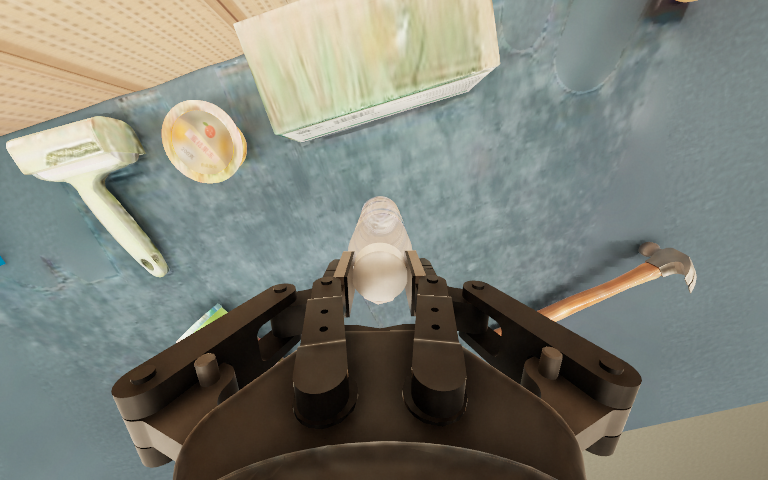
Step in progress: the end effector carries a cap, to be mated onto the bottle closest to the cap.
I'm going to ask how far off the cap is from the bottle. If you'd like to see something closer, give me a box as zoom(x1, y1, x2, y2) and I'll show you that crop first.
zoom(310, 220, 440, 350)
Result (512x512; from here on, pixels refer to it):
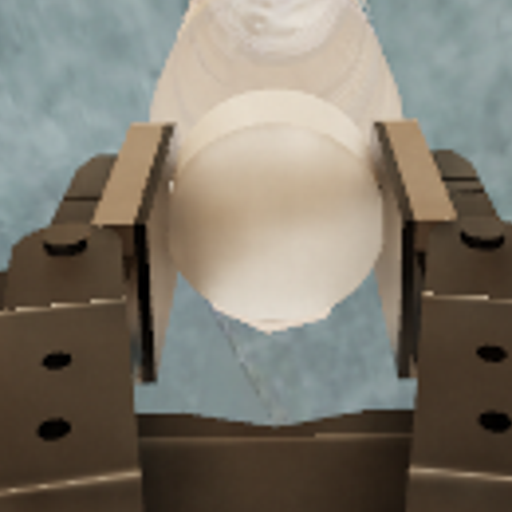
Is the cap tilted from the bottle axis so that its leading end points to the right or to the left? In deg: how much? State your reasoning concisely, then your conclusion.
Leading end at (275, 184)
10 mm back along its center line: (275, 215)
If it were straight, that would be at (274, 211)
The difference has a component of 0.2 px to the right
At about 7.12 px/mm, that's 0.2 / 7.12 = 0.0 mm
Its tail end leans asin(0.0 / 10) = 0° that way
Answer: 0°
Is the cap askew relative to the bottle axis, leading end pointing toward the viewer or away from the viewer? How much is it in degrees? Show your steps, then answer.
Leading end at (275, 184)
10 mm back along its center line: (275, 215)
If it were straight, that would be at (274, 211)
The difference has a component of 3.8 px away from the viewer
At about 6.58 px/mm, that's 3.8 / 6.58 = 0.6 mm
Its tail end leans asin(0.6 / 10) = 3° that way, so its leading end points toward the viewer
Answer: toward, 3°
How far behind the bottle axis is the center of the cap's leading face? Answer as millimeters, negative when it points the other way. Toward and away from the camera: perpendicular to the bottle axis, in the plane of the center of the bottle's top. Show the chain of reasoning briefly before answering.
Leading end at (275, 184), bottle at (275, 261)
Gap along the axis ≈ 2.4 mm
Pushed straight on, it lands at (275, 178)
Its miss has a component of 82.9 px toward the viewer
Scale that way ≈ 5.99 px/mm
Offset = 82.9 / 5.99 = 13.8 mm
Answer: -13.8
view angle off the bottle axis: 26°
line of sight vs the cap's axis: 25°
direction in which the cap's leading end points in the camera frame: [-0.01, -0.33, 0.94]
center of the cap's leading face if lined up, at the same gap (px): (275, 268)
